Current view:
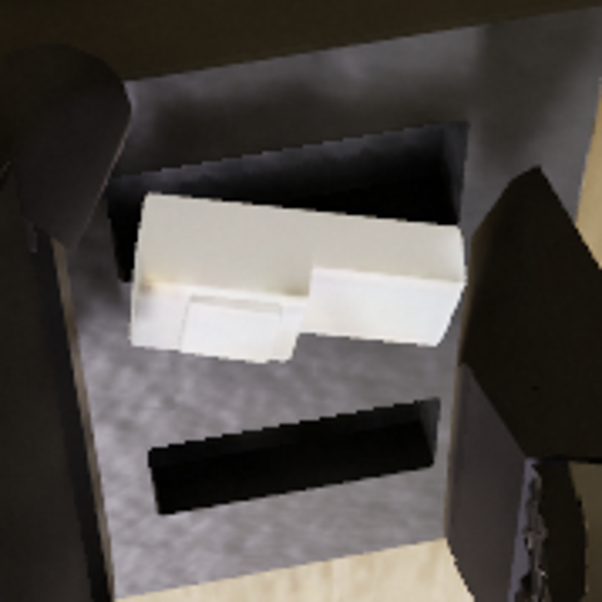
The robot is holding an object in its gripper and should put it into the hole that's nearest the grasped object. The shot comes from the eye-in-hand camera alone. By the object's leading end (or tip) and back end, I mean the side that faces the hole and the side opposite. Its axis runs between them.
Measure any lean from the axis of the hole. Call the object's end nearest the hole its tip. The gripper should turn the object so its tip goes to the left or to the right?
So the tip goes to the left.

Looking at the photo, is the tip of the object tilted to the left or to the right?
To the right.

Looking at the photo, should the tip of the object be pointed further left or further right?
It should be pointed further left.

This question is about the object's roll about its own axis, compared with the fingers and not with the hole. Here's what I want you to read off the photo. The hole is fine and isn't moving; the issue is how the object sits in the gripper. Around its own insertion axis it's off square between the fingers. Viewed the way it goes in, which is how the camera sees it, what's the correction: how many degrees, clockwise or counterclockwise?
12 degrees counterclockwise

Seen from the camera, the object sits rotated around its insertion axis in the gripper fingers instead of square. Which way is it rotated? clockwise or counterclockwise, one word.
clockwise

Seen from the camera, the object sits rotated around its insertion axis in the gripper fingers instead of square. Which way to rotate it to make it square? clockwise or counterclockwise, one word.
counterclockwise

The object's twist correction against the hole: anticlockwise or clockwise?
The twist correction is anticlockwise.
